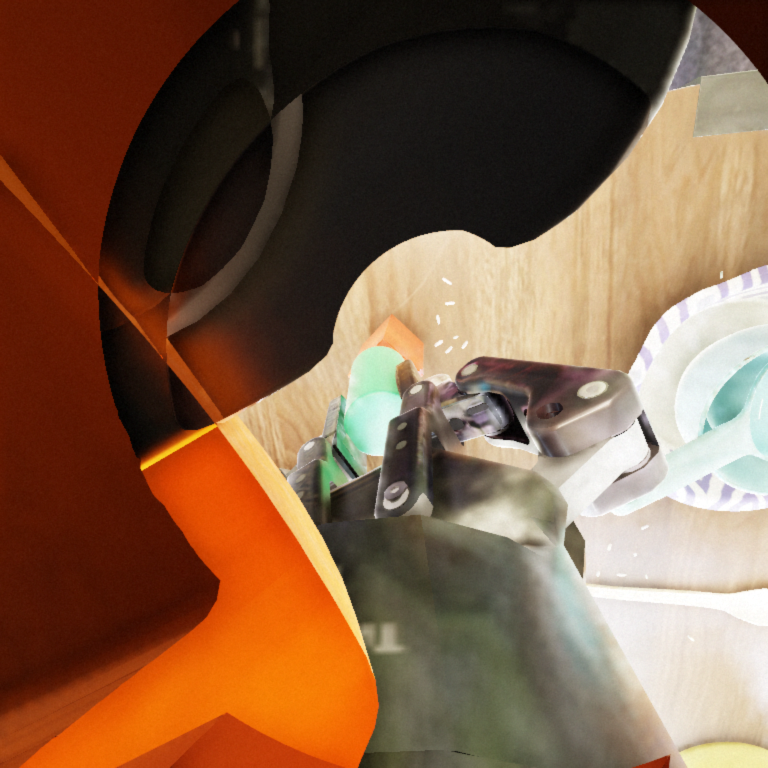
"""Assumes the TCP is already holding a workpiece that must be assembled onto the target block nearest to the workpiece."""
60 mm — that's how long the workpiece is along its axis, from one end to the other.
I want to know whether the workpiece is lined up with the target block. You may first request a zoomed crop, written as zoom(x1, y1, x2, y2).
zoom(310, 290, 470, 450)
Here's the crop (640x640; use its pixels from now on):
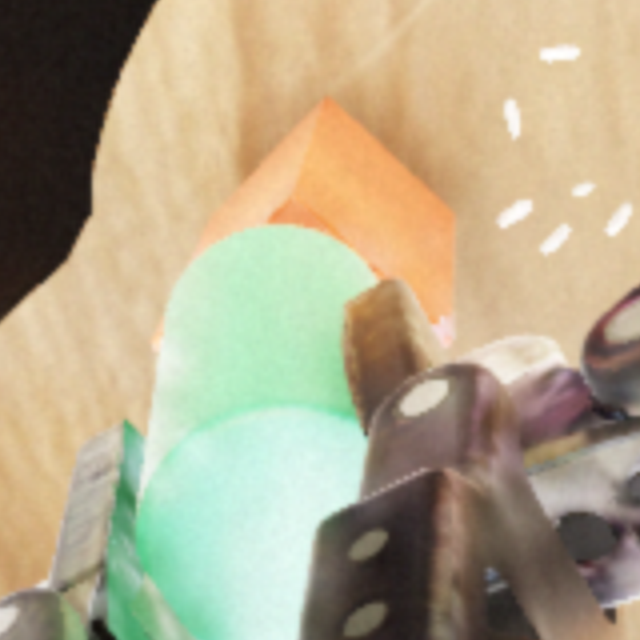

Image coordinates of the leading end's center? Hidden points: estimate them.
(276, 328)

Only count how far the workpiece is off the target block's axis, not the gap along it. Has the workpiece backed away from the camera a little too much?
No

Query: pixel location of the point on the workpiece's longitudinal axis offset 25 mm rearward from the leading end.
(281, 406)

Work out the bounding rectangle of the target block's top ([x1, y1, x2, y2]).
[146, 192, 456, 485]

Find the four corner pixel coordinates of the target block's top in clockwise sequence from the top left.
(293, 192), (456, 342), (306, 485), (146, 345)

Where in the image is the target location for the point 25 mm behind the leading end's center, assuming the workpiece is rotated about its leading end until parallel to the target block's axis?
(255, 400)

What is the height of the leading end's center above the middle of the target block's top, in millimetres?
3.9

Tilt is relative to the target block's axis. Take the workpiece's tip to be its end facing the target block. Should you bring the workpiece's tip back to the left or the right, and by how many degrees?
The right, 7°

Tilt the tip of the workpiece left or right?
Right

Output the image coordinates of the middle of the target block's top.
(300, 343)

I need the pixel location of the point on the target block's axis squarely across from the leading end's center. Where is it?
(297, 353)
